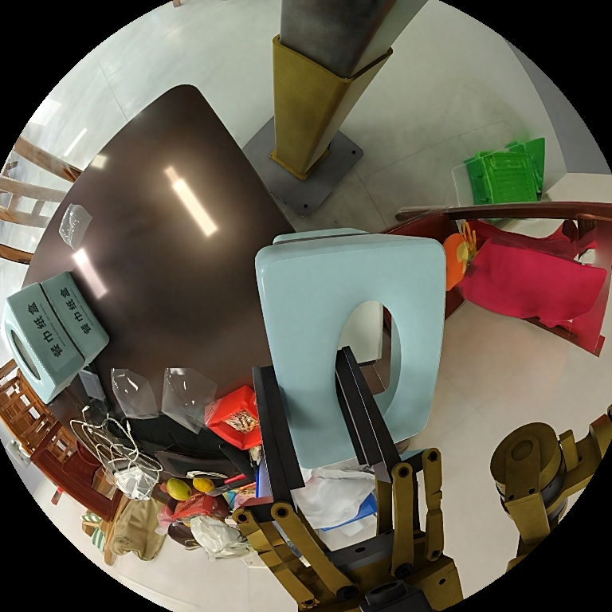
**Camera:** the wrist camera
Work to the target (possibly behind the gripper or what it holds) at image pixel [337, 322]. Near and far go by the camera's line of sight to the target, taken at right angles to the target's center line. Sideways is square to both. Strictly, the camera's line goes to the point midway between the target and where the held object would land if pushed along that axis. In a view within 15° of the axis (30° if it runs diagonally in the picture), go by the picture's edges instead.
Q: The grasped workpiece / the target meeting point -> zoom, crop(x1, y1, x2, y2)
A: crop(200, 180, 460, 440)
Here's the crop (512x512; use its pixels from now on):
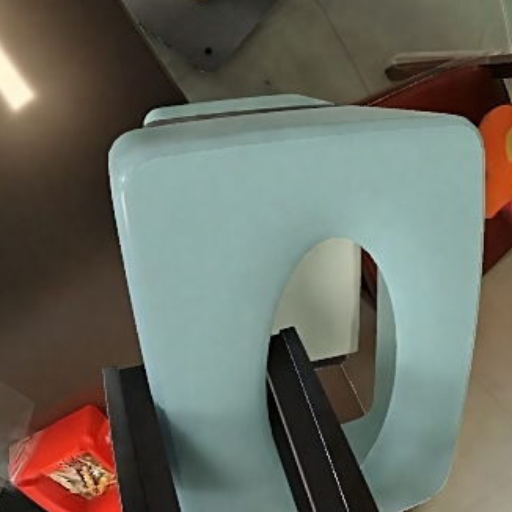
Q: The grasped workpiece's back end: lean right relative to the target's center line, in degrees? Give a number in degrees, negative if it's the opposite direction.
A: 6
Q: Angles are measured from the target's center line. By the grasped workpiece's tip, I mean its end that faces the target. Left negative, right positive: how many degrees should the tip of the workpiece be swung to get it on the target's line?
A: 6°
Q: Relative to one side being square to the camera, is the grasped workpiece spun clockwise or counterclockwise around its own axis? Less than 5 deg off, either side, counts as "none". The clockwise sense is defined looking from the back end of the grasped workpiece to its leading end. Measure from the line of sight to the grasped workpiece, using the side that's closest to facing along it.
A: Clockwise
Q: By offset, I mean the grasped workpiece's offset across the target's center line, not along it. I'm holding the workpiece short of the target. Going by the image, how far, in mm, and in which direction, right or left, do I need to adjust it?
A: 6.5 mm, right
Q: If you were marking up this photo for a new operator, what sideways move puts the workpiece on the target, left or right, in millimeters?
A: Right, 6.5 mm
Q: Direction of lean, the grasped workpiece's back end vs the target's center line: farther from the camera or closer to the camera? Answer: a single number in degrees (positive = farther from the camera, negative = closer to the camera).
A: -1
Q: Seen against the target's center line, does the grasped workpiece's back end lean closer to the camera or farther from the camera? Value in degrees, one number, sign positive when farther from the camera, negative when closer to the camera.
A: -1
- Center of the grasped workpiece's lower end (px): (269, 305)
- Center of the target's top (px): (271, 280)
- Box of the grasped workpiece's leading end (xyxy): [103, 104, 375, 470]
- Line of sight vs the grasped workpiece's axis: 29 deg
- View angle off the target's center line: 27 deg
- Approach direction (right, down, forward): [-0.11, -0.33, 0.94]
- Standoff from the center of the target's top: 19.4 mm
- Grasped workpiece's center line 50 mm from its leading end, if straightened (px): (302, 370)
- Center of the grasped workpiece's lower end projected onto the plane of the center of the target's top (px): (259, 287)
